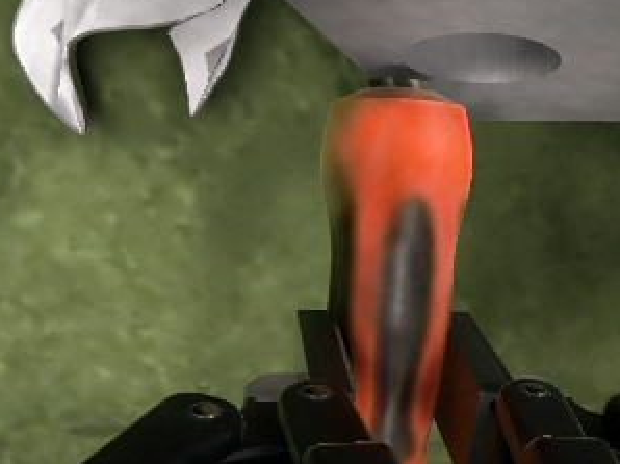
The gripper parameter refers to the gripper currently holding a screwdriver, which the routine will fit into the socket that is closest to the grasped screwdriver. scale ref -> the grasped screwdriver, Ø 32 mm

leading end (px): [398, 82]
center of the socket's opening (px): [481, 60]
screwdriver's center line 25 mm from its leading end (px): [394, 200]
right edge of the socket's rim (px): [560, 64]
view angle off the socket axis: 72 degrees
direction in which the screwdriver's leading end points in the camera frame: [0.03, -0.99, -0.13]
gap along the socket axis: 4.4 mm
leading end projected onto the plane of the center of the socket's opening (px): [399, 62]
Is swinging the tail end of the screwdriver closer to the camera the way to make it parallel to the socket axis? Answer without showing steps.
yes
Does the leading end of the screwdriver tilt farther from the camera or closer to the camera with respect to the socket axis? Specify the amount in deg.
8 degrees closer
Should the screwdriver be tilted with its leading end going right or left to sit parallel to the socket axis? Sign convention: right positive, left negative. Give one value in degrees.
0
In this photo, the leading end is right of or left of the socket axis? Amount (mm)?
17.4 mm left
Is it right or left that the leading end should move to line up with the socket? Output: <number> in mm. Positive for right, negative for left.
+17.4
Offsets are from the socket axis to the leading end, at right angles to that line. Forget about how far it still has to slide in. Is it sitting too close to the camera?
No
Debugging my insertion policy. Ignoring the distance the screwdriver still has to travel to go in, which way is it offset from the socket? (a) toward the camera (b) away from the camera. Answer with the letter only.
b
